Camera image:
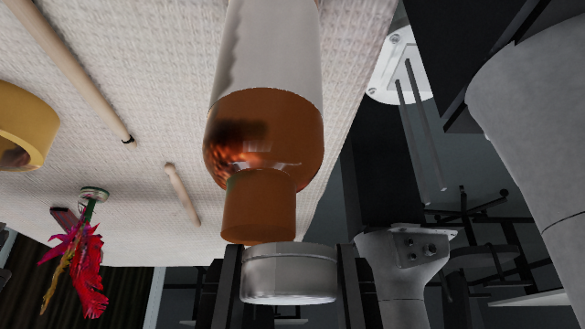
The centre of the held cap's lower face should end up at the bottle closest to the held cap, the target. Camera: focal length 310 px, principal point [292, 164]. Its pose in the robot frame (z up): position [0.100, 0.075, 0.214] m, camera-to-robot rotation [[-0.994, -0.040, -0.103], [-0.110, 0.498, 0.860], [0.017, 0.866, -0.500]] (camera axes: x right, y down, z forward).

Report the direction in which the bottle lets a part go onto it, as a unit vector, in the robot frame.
[0.00, 0.00, -1.00]
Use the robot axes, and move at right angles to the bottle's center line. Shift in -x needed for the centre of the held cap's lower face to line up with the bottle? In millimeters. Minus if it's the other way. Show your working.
Move right ≈ -14.0 mm, along [-1.00, -0.05, 0.00]
Move away from the camera ≈ 3.8 mm, along [-0.05, 1.00, 0.00]
x: -14.0 × -1.0 + 3.8 × -0.05 = 13.8 mm
=> -13.8
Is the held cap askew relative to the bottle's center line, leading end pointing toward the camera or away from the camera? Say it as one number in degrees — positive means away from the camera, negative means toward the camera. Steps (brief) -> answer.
Leading end at [289, 253]
10 mm back along its center line: [289, 277]
If it were straight, that would be at [290, 277]
The difference has a component of 0.1 px away from the camera
At about 0.46 px/mm, that's 0.1 / 0.46 = 0.2 mm
Its tail end leans asin(0.2 / 10) = 1° that way, so its leading end points toward the camera
=> -1
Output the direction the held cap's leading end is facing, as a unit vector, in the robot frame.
[-0.01, -0.03, -1.00]
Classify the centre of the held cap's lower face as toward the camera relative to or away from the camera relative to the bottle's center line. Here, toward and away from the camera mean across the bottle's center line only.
toward
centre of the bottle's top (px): [258, 236]
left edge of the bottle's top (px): [220, 236]
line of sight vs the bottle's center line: 73°
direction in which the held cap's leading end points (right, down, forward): [0.00, -0.88, 0.48]
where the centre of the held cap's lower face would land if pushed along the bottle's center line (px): [289, 233]
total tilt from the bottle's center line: 2°
